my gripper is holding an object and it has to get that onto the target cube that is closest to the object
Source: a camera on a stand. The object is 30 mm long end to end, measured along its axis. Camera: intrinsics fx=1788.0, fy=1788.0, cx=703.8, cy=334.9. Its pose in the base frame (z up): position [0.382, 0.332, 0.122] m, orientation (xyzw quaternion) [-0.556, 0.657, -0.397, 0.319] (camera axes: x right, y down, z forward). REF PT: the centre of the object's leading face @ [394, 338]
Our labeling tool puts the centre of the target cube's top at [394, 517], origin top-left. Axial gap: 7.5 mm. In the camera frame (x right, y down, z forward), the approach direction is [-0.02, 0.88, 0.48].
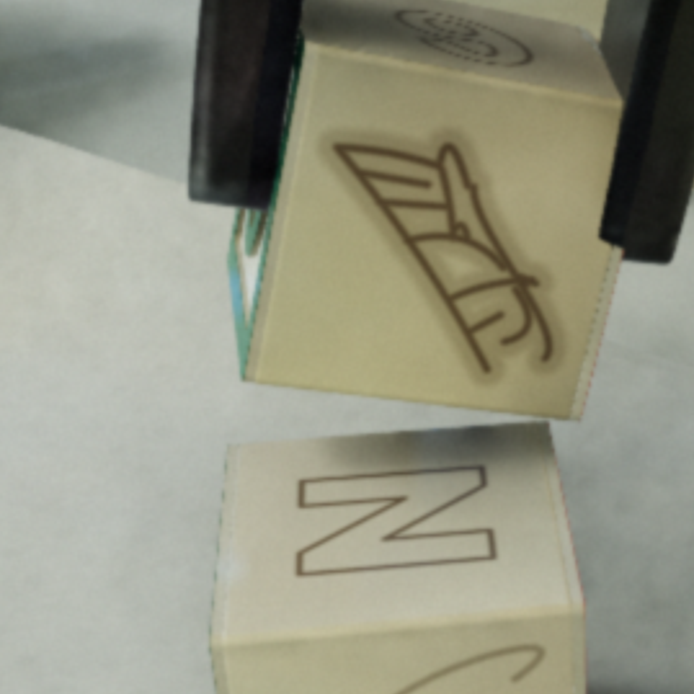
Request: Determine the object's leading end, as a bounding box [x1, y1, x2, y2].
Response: [226, 260, 579, 425]

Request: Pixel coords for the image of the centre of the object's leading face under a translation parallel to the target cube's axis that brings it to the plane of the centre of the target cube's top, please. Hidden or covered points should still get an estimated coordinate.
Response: [399, 407]

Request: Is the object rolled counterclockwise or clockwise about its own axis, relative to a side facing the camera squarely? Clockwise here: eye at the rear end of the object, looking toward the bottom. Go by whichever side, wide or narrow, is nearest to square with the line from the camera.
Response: Counterclockwise

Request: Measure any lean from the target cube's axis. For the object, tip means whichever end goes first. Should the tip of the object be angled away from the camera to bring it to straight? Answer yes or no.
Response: yes

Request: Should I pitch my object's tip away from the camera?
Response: Yes.

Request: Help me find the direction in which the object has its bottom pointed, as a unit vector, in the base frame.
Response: [-0.11, 0.25, -0.96]

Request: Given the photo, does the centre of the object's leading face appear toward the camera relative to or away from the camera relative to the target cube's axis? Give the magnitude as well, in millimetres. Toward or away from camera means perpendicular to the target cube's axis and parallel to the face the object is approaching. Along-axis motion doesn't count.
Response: 18.5 mm away

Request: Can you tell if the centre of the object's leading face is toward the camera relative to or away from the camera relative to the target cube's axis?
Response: Away

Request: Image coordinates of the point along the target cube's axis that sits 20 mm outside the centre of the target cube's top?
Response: [379, 314]

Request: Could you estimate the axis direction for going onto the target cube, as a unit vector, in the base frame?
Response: [0.00, 0.00, -1.00]

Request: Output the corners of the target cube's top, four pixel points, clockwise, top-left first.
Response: [227, 440], [549, 416], [586, 606], [207, 641]

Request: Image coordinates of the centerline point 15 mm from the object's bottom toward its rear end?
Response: [427, 188]

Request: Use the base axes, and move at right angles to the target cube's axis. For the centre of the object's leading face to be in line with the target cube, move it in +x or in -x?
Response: -x

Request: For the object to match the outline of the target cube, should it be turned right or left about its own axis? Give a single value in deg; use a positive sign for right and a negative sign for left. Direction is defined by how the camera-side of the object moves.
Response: -5

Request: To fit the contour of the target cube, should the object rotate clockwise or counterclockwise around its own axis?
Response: Clockwise

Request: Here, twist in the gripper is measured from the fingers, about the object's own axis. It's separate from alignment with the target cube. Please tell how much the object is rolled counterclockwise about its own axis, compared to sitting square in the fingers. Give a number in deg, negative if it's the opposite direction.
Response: 7

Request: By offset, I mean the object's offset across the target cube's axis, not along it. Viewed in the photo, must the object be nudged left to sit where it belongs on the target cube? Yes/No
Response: Yes

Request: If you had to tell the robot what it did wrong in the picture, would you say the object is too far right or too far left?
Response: I'd say it's too far right.

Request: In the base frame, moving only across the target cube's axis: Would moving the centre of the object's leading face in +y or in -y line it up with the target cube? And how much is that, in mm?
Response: 1.0 mm +y

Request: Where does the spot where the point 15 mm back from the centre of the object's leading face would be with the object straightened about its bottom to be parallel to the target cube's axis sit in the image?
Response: [384, 192]
